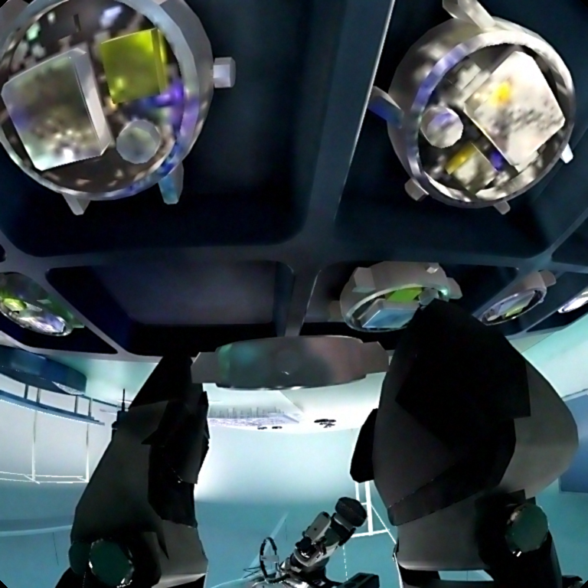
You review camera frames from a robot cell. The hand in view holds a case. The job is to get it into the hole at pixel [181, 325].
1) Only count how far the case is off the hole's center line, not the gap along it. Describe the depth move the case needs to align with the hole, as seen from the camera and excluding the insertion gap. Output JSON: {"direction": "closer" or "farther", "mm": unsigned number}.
{"direction": "farther", "mm": 13.5}
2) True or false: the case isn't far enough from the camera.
True
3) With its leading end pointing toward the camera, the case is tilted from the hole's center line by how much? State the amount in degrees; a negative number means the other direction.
13
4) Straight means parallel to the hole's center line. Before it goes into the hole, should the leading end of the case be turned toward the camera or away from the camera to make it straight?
away
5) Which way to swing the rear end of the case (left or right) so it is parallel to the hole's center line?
left
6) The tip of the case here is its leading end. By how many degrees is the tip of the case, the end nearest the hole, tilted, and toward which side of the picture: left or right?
3° to the left
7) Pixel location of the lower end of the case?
(288, 344)
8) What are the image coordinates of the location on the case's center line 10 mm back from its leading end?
(291, 385)
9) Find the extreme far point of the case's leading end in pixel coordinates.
(275, 351)
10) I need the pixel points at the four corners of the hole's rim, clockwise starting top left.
(37, 270), (296, 261), (280, 356), (132, 354)
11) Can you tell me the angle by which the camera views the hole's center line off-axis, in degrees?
68°
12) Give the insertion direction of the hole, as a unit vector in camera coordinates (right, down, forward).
[-0.07, -0.87, 0.48]
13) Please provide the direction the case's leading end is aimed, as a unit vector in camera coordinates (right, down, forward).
[-0.06, -0.96, 0.27]
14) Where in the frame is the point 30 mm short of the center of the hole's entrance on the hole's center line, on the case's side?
(175, 429)
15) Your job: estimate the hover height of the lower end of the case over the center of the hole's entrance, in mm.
9.4 mm
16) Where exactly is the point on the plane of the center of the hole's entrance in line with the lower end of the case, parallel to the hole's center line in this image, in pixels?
(286, 310)
